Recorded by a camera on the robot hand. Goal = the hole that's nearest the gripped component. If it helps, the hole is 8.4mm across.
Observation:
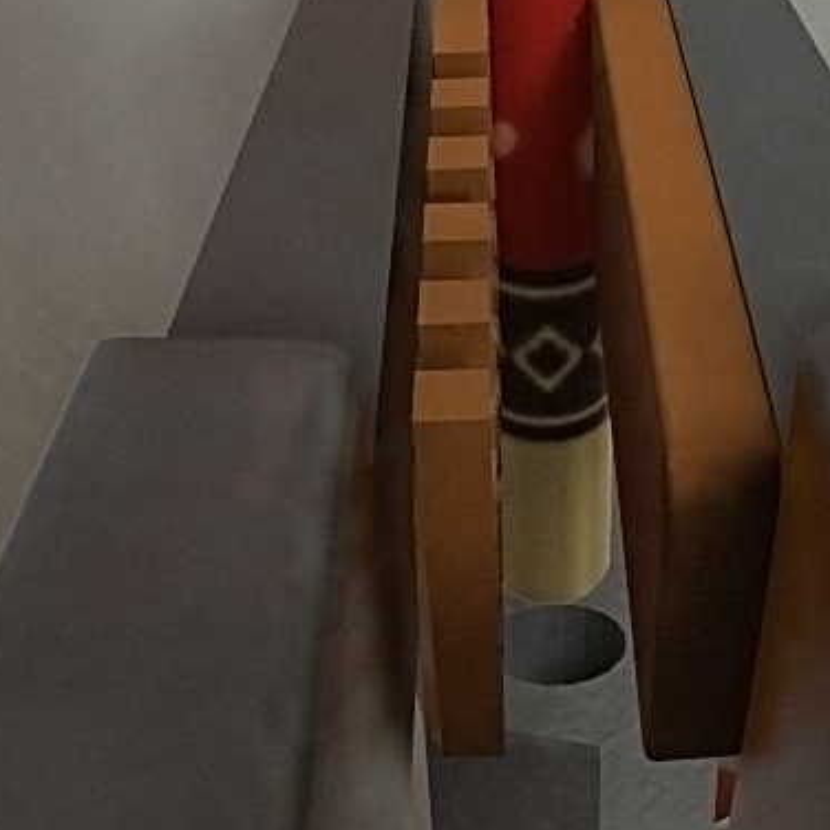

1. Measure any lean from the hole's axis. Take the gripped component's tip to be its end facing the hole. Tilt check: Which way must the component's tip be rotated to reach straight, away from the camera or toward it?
The tip must be rotated 11° toward the camera.
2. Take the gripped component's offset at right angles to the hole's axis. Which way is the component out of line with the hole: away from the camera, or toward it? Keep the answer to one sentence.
It is out of line toward the camera.
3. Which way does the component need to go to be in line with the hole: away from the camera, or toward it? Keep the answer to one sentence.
It needs to go away from the camera.
